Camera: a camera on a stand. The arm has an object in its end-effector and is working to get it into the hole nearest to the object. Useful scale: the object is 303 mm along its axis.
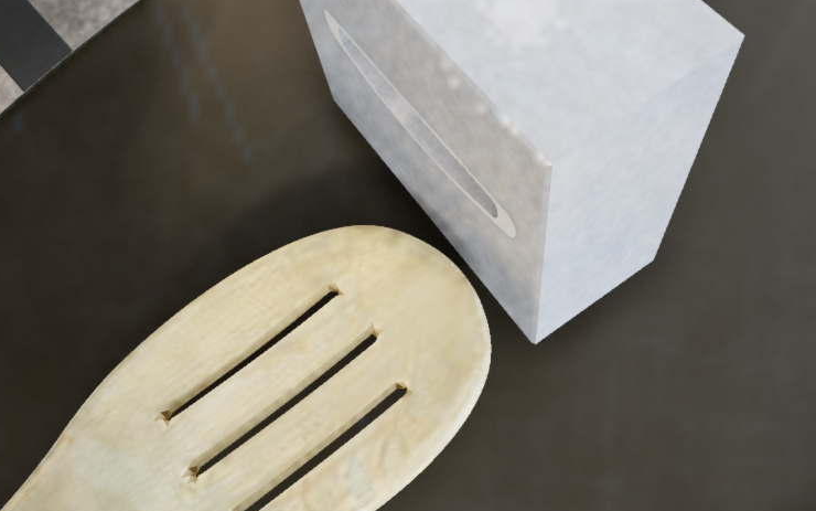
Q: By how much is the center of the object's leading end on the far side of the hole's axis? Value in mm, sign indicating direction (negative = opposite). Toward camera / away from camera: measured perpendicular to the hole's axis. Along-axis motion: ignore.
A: +5
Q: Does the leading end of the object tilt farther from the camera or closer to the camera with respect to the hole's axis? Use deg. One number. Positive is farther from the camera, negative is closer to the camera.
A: +8
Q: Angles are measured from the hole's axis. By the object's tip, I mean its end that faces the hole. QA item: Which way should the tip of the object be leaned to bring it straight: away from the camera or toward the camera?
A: The tip should be leaned 8° toward the camera.
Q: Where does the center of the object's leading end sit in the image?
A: (458, 269)
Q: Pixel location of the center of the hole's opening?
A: (413, 124)
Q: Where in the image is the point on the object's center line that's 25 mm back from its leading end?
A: (367, 335)
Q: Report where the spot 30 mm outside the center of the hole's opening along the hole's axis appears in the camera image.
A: (294, 201)
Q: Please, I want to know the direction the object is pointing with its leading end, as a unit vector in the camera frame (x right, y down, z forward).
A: [0.79, -0.55, 0.27]
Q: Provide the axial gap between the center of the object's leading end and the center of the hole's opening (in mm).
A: 8
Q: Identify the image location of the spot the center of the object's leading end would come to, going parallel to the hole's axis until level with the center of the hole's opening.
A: (488, 248)
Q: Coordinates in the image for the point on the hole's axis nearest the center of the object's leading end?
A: (382, 144)
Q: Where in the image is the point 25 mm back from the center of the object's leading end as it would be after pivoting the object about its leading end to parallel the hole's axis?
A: (364, 334)
